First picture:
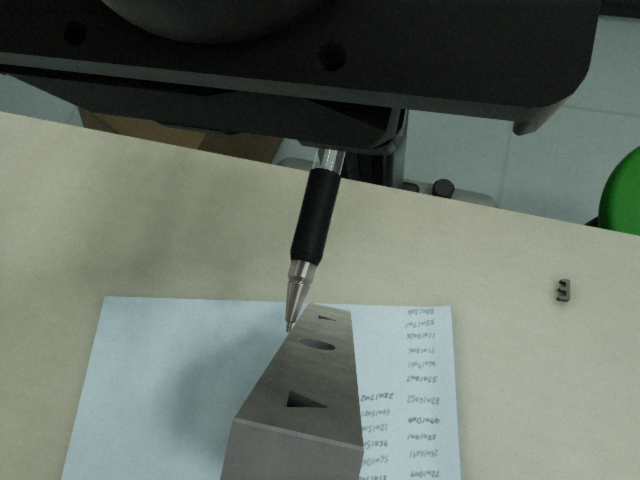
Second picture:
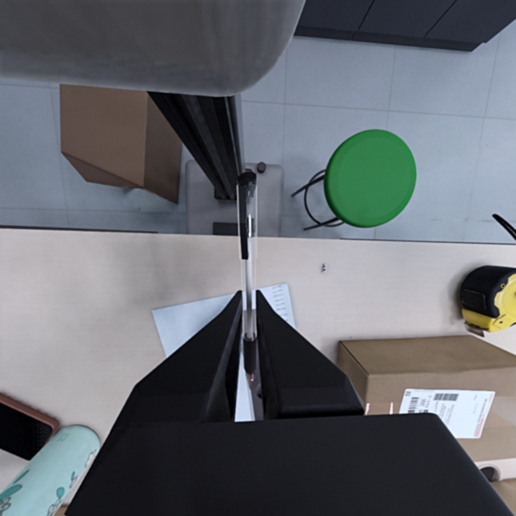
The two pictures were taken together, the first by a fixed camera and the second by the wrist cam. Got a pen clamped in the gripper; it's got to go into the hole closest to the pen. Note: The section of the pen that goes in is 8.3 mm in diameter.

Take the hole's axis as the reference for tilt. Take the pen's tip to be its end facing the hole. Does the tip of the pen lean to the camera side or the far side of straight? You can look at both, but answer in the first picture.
It leans to the camera side, by 13°.

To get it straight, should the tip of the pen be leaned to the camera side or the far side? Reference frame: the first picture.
Lean it 13° to the far side.

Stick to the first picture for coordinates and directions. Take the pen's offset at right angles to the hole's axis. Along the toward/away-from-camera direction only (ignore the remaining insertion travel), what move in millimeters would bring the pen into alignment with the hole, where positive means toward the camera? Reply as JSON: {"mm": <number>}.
{"mm": 2.2}

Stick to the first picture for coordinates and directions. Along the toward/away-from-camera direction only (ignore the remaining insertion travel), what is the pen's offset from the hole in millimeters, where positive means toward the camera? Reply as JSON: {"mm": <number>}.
{"mm": -2.2}

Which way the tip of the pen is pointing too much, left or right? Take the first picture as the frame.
It points too much to the left.

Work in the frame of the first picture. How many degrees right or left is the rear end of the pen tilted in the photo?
2° right.

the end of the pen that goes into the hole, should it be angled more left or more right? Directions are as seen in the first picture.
right

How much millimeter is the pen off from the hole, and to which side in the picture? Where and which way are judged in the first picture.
9.7 mm to the left

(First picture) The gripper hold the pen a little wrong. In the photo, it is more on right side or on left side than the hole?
Left side

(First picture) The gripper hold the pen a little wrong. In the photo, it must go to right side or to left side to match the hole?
Right side
